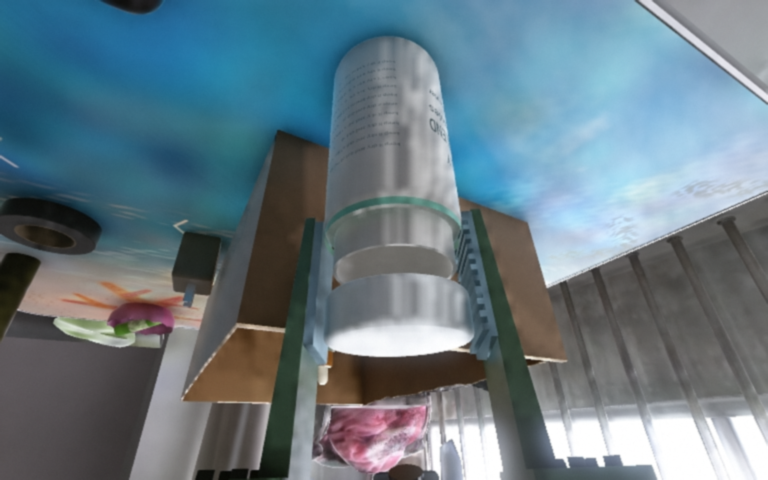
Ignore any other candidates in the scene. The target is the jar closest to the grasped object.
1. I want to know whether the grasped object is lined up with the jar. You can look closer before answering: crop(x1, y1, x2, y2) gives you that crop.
crop(270, 190, 500, 420)
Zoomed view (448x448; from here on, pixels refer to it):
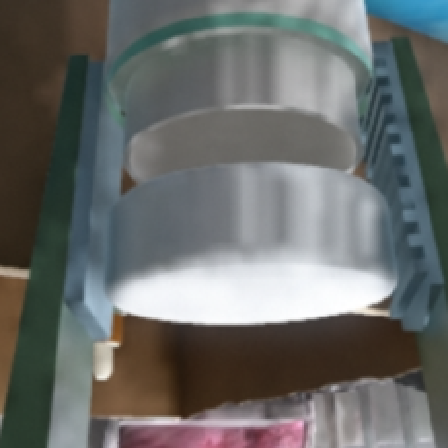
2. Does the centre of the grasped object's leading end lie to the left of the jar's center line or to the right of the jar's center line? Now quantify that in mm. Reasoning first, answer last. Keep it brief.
Leading end at (246,212), jar at (242,162)
Gap along the axis ≈ 6.8 mm
Pushed straight on, it lands at (245,178)
Its miss has a component of 1.9 px to the right
Scale that way ≈ 5.42 px/mm
Offset = 1.9 / 5.42 = 0.4 mm
Answer: right, 0.4 mm
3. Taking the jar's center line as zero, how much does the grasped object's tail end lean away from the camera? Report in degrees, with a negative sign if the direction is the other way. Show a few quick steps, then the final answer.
If it were straight, the grasped object would be seen about 70° from end-on
It's seen about 71° from end-on
Its tail end leans 71 - 70 = 1° further from the camera, so its leading end points nearer to the camera
Answer: 1
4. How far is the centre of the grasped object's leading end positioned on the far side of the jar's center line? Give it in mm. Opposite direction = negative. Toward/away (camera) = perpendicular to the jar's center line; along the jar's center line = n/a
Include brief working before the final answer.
Leading end at (246,212), jar at (242,162)
Gap along the axis ≈ 6.8 mm
Pushed straight on, it lands at (245,178)
Its miss has a component of 16.3 px further from the camera
Scale that way ≈ 2.17 px/mm
Offset = 16.3 / 2.17 = 7.5 mm
Answer: 7.5
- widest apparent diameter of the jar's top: 241 px
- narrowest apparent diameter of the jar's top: 100 px
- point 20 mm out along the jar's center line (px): (247,273)
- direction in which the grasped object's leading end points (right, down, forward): [-0.03, -0.88, 0.48]
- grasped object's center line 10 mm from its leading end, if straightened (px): (249,266)
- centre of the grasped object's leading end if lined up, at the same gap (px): (244,198)
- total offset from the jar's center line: 7.5 mm
